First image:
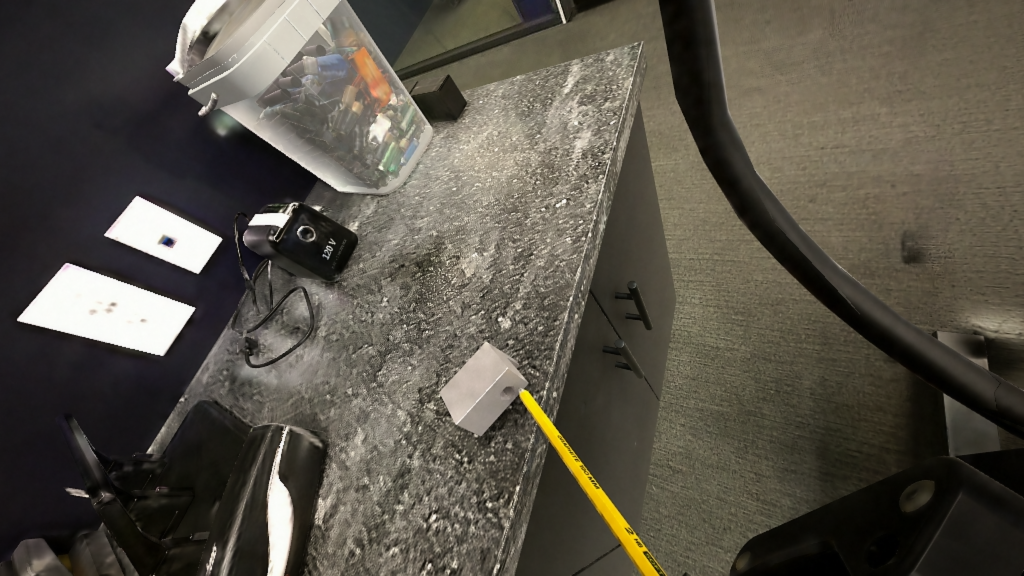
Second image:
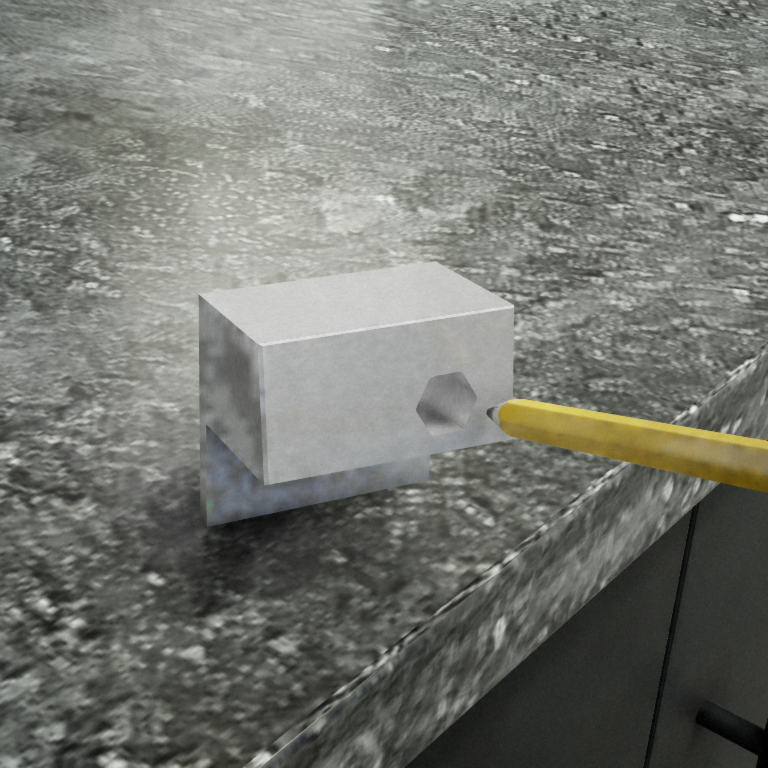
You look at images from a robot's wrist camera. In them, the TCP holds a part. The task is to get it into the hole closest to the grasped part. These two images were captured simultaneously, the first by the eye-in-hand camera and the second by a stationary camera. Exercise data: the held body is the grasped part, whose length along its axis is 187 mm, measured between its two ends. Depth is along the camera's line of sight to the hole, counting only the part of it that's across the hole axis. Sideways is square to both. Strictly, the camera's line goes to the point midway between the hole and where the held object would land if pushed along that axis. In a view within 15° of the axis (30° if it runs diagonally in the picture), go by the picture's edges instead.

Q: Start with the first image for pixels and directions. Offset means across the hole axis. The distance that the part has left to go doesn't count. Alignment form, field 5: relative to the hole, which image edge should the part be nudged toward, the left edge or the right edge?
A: Left edge
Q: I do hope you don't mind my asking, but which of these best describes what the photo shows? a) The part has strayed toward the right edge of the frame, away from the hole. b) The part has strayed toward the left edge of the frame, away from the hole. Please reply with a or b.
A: a
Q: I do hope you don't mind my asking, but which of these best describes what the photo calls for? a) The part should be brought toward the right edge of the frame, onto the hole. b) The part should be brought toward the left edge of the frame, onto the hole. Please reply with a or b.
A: b
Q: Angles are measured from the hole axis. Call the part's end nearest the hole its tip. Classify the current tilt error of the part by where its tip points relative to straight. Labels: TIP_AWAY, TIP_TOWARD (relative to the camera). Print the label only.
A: TIP_AWAY
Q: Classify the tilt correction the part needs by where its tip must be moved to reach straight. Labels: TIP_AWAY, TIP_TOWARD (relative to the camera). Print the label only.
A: TIP_TOWARD
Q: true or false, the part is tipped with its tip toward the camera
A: false
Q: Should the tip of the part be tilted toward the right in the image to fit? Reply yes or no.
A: no
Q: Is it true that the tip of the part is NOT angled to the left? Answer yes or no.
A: yes
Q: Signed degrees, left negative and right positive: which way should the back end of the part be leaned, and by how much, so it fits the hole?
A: +2.3°
